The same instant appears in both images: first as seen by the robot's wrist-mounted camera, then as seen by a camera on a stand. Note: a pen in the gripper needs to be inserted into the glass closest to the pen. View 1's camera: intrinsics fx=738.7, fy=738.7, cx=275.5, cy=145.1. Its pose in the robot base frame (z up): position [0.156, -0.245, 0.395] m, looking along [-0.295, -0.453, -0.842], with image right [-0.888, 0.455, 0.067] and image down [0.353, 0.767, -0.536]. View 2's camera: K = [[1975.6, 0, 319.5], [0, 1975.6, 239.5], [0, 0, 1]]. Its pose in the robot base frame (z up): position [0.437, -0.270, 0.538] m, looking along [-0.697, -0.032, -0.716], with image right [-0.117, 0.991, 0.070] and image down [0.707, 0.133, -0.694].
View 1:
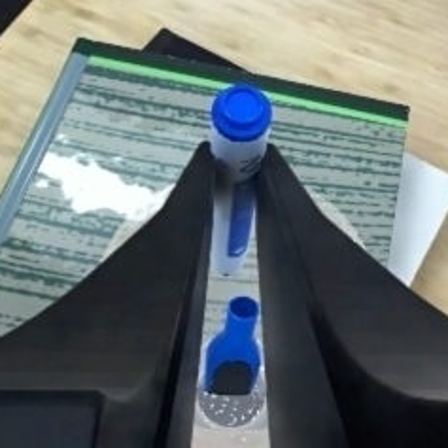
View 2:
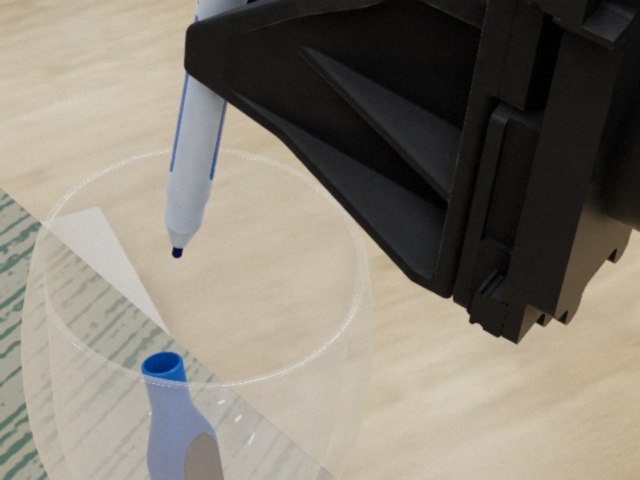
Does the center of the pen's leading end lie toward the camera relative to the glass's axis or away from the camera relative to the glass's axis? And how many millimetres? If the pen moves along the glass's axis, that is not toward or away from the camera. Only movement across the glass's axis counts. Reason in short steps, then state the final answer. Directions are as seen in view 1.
View 1: bottom at x=226, y=272, glass at x=238, y=291
View 2: bottom at x=176, y=256, glass at x=201, y=260
Let g be the gap along the axis, d the offset away from view 1's camera, and s the offset to the right in view 1
s ≈ -3.5 mm
In view 1 it looks 4.9 mm out along the axis: 0.36 g + 0.93 d + 0.02 s = 4.9
In view 2 it looks 0.8 mm out along the axis: 0.69 g + 0.42 d + 0.59 s = 0.8
Solving: g = 1.2 mm, d = 4.9 mm
Answer: Away, 4.9 mm
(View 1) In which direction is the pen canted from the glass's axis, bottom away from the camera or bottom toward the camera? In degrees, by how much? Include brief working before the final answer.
If it were straight, the pen would be seen about 23° from end-on
It's seen about 17° from end-on
Its upper end leans 23 - 17 = 6° toward the camera, so its bottom points away from the camera
Answer: Away, 6 degrees
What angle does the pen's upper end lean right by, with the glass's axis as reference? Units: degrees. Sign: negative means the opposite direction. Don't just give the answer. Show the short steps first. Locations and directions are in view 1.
Bottom at x=226, y=272
50 mm back along its center line: x=232, y=207
If it were straight, that would be at x=228, y=185
The difference has a component of 5.1 px right
At about 4.51 px/mm, that's 5.1 / 4.51 = 1.1 mm
Its upper end leans asin(1.1 / 50) = 1° that way, so its bottom points left
Answer: 1
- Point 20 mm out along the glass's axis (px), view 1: x=239, y=262
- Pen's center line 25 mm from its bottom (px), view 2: x=189, y=184
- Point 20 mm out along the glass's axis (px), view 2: x=204, y=200
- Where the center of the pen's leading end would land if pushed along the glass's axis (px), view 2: x=176, y=259
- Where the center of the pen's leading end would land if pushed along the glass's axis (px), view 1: x=226, y=274
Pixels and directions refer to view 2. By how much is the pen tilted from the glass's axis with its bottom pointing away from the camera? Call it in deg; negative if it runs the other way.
3
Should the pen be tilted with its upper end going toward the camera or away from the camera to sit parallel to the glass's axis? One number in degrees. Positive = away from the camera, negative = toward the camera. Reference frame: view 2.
3
